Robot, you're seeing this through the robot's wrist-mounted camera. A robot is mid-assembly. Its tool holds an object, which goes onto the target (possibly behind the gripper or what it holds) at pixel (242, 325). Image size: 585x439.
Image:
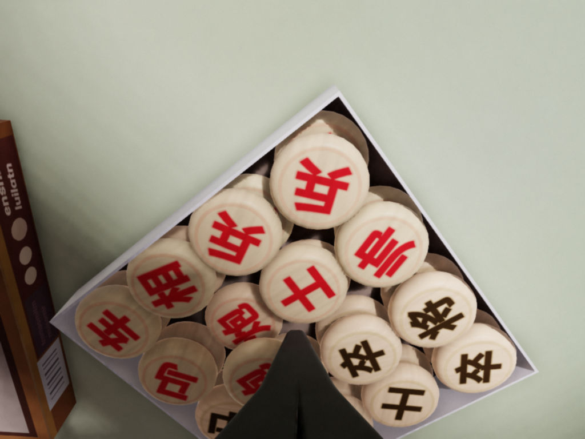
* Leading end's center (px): (266, 365)
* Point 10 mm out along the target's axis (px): (238, 346)
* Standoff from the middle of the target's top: 8.7 mm
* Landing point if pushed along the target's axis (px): (268, 346)
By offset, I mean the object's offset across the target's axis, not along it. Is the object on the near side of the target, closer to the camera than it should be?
No
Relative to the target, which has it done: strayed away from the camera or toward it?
away
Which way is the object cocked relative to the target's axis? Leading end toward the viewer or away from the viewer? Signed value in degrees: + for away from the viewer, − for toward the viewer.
-0.7
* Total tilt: 0.7 deg
